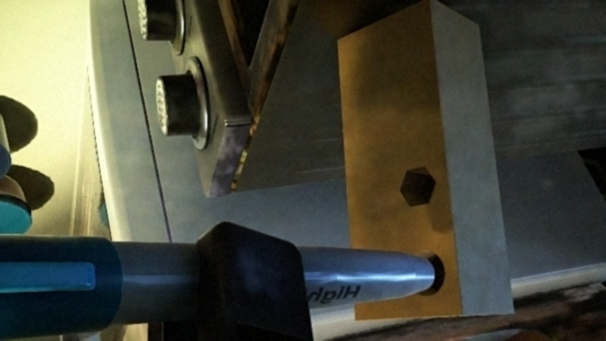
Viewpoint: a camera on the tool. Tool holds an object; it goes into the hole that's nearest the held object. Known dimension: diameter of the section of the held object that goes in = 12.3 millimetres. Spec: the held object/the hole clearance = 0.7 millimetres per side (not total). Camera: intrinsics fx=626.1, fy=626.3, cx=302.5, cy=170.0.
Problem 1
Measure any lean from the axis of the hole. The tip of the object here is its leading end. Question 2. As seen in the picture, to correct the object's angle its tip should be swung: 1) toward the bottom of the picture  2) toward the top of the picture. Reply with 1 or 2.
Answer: 1
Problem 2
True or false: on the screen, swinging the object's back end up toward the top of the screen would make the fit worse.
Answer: False
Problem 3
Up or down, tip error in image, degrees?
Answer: Up 2°
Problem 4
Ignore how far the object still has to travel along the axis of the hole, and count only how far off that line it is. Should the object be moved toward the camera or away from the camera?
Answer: away from the camera
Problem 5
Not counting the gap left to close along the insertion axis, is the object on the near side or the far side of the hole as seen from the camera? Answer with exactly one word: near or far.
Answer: near
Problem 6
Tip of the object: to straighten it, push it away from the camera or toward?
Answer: Toward
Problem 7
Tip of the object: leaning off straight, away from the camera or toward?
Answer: Away
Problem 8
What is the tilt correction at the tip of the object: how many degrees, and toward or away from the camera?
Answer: 2° toward the camera
